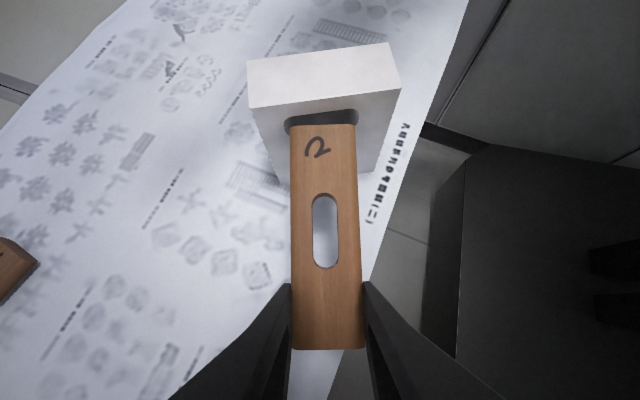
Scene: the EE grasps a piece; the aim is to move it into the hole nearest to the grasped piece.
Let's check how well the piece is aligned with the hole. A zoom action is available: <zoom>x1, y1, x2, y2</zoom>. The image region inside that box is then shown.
<zoom>180, 40, 520, 380</zoom>
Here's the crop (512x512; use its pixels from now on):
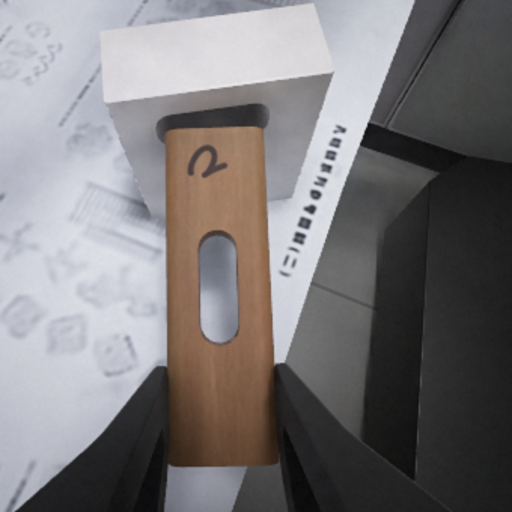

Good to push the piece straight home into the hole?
Not yet. Tilt the piece's tail end 8° right and 12° to the near side, pivoting on its leading end. Then push it straight in.
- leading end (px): (214, 134)
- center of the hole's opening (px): (213, 125)
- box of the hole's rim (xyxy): [155, 103, 269, 145]
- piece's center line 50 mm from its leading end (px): (219, 307)
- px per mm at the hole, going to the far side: 2.1
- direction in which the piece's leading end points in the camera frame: [-0.03, -0.99, 0.15]
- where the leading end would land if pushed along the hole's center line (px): (212, 124)
